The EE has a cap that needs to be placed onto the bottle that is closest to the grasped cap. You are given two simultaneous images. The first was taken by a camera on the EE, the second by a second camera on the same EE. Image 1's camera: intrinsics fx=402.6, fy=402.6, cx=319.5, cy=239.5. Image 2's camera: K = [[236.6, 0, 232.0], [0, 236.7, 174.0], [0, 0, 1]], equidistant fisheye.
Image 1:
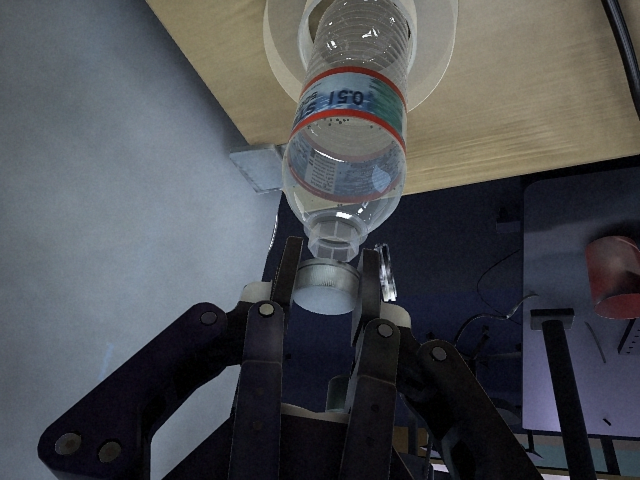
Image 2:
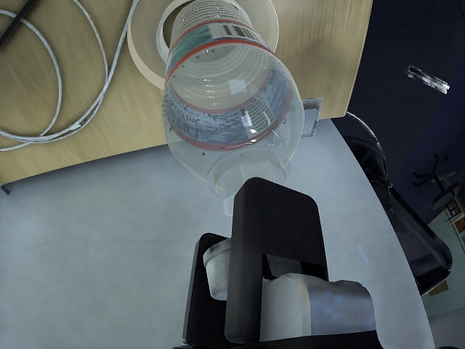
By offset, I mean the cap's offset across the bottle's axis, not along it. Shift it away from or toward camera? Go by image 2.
Away
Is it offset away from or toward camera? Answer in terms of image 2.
Toward
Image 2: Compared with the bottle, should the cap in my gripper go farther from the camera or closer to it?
It should go farther from the camera.
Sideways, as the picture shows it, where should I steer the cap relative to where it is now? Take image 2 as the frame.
Further right
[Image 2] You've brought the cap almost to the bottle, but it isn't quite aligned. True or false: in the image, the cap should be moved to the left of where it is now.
False
